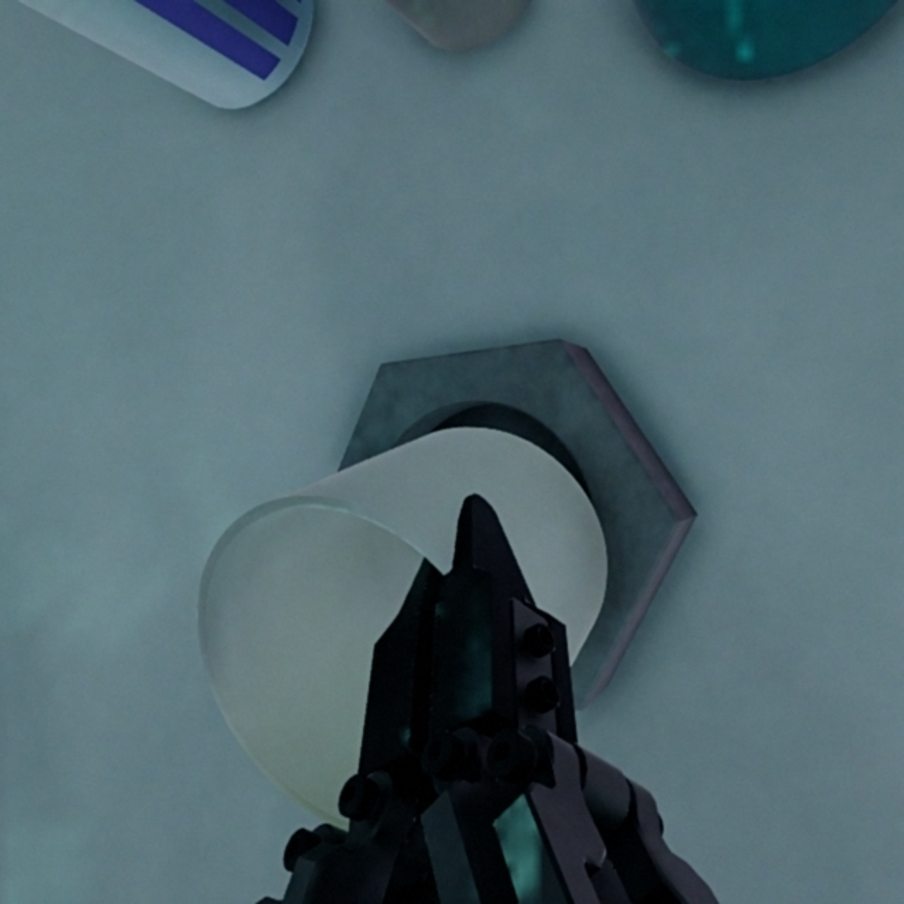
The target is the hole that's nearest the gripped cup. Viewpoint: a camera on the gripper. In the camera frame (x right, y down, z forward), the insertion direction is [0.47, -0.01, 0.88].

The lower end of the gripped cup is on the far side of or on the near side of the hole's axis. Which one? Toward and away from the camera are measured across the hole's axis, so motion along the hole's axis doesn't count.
near side
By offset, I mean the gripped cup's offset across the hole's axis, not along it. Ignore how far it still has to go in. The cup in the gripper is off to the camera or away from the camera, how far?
To the camera, 7.2 mm.
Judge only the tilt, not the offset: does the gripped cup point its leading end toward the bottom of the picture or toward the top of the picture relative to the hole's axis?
up
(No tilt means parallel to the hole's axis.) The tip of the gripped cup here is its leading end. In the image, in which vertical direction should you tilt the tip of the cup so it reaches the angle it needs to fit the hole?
Down
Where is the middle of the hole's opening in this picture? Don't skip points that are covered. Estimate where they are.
x=473, y=525
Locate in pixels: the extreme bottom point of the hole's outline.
x=503, y=650
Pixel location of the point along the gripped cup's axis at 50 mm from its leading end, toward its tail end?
x=402, y=621
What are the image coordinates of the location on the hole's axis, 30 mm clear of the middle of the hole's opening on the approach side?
x=426, y=535
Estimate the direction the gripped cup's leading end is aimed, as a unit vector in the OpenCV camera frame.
[0.44, -0.25, 0.86]
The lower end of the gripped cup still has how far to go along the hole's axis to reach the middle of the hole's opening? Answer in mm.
9.7 mm
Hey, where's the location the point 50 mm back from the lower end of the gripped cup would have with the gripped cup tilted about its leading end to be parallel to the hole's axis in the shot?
x=395, y=572
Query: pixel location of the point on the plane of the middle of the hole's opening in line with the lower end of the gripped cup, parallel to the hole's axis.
x=499, y=544
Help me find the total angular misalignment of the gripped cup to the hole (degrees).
14°
